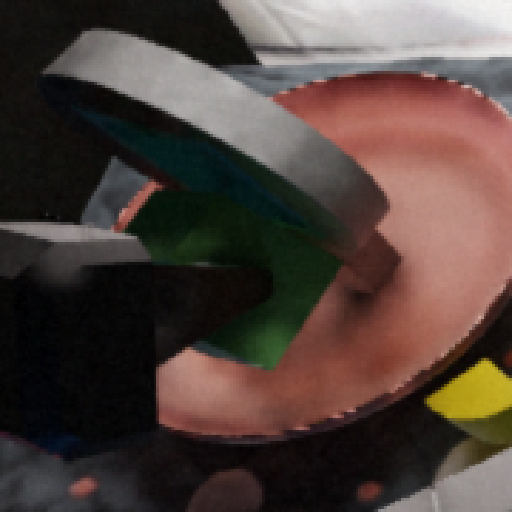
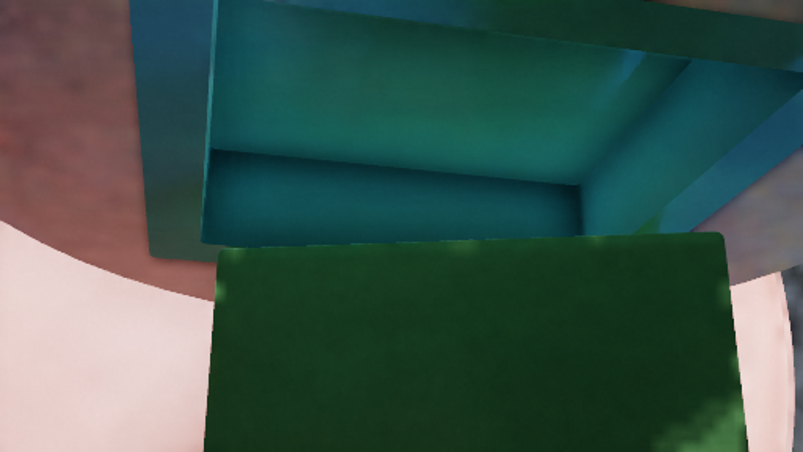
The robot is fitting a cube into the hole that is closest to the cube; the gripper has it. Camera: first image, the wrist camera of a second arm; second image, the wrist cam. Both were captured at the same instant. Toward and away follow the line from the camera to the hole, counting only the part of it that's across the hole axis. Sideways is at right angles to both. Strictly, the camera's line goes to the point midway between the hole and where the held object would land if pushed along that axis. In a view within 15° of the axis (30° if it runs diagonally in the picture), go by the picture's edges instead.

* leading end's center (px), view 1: (252, 225)
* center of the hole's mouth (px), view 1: (208, 177)
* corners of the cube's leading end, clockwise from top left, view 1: (154, 187), (219, 192), (346, 261), (281, 253)
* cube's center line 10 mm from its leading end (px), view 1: (237, 246)
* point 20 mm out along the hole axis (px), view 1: (171, 219)
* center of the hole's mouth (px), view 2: (452, 174)
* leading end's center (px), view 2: (475, 302)
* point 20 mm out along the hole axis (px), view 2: (456, 361)
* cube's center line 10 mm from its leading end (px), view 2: (476, 383)
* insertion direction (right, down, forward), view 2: [0.00, -0.92, 0.39]
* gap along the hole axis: 7 mm
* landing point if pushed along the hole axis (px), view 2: (473, 250)
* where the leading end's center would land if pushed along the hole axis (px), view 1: (264, 211)

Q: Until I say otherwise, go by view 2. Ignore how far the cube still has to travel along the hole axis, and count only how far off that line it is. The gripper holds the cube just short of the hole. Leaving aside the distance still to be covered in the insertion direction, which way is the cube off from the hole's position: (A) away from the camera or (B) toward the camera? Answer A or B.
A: A

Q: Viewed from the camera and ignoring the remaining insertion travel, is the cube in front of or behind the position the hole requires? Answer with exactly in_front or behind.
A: behind

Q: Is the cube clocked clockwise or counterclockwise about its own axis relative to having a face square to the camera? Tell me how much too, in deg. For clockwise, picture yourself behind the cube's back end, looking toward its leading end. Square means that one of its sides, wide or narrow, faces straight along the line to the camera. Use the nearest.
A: 2.5° counterclockwise

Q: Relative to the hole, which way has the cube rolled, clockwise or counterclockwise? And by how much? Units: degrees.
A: 19.5° counterclockwise

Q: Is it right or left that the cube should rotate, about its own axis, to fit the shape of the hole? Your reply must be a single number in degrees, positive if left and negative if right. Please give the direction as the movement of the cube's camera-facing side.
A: -19.5

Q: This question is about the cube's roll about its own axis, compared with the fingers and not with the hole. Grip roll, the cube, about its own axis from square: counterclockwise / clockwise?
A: counterclockwise

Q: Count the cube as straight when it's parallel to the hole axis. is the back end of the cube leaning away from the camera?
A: yes

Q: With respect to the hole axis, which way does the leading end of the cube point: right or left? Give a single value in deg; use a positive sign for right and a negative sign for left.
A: 0.4

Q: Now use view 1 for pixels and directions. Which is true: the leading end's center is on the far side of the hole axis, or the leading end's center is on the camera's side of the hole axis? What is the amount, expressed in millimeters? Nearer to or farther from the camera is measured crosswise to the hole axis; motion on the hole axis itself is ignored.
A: 6 mm to the far side

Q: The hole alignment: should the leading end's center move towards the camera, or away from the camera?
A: towards
